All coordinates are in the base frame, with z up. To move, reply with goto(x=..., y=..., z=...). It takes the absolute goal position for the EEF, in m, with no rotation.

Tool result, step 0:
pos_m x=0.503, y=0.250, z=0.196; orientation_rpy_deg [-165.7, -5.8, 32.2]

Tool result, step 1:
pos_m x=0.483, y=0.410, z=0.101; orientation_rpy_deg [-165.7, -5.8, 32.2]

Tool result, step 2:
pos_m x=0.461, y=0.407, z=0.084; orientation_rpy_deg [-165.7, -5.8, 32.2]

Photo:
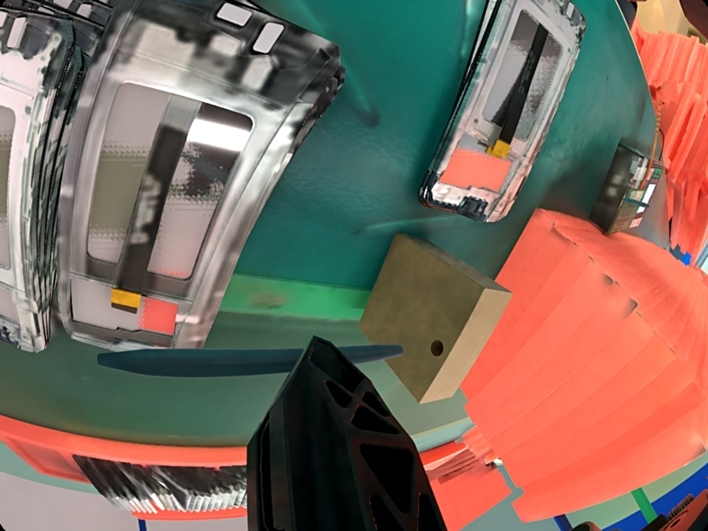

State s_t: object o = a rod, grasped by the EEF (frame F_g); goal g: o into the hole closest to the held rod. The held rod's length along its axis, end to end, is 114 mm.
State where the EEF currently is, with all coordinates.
x=0.461, y=0.407, z=0.084
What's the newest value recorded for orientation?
[-165.7, -5.8, 32.2]
